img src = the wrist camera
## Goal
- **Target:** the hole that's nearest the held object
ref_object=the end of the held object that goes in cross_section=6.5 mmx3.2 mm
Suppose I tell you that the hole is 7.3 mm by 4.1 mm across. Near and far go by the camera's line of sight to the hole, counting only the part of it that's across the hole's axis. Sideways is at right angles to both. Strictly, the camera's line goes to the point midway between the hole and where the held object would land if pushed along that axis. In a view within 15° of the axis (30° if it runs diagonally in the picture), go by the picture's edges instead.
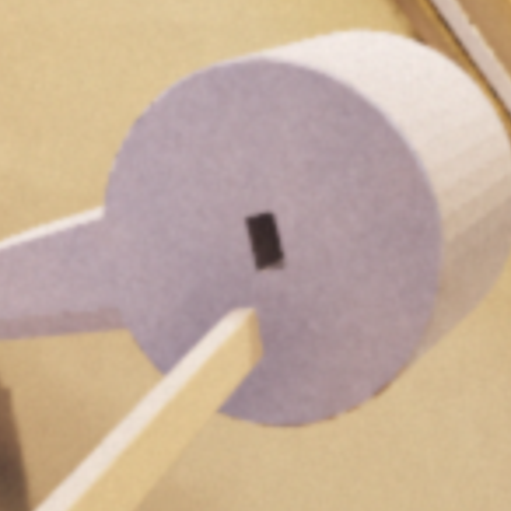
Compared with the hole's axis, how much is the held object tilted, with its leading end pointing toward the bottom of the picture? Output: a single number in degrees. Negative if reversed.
-6
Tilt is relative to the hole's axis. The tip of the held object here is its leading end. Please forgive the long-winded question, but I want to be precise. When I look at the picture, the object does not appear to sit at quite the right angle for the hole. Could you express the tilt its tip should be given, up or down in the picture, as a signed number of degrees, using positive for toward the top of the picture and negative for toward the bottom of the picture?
-6°
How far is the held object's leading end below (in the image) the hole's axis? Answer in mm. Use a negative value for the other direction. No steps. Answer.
8
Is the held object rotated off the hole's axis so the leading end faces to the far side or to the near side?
far side
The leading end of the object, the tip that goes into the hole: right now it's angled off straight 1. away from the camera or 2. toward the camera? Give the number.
1
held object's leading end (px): (246,333)
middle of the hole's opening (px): (265,242)
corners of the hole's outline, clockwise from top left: (244,217), (273,211), (286,268), (257,273)
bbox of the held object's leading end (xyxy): [228, 307, 264, 360]
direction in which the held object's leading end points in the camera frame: [0.14, -0.05, 0.99]
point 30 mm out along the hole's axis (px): (154,301)
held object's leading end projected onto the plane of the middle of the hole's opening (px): (295,302)
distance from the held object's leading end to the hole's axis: 8 mm
